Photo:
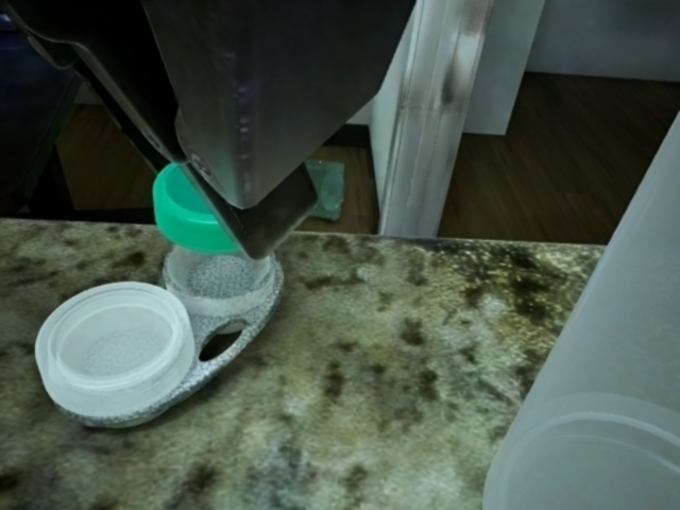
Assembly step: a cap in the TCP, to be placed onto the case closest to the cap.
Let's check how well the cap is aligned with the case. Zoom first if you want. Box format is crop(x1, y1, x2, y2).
crop(70, 130, 300, 360)
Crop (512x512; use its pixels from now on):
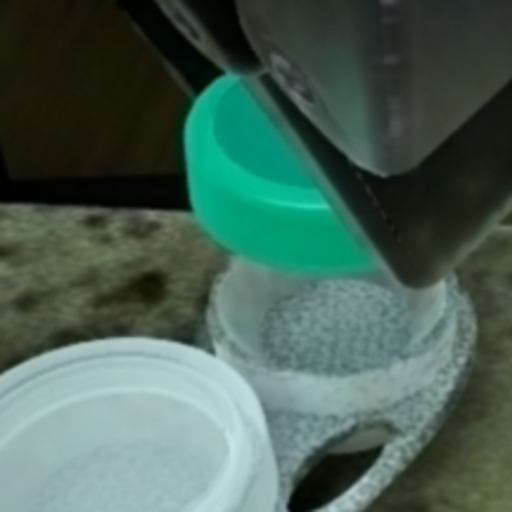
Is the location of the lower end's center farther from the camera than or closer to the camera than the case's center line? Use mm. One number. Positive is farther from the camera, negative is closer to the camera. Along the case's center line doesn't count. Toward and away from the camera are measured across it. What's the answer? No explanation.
5.1
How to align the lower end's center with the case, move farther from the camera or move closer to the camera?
Closer
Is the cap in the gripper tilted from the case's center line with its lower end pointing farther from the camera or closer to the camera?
Farther
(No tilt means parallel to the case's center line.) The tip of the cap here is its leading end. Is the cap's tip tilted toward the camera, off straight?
No.
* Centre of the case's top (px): [333, 292]
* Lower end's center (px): [337, 180]
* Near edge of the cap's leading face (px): [345, 275]
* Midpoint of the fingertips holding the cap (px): [368, 139]
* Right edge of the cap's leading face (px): [477, 172]
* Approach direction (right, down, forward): [-0.08, 0.76, 0.64]
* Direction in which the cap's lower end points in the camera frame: [-0.09, 0.73, 0.68]
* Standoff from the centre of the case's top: 11.8 mm
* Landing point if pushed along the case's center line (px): [343, 262]
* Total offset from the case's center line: 5.3 mm
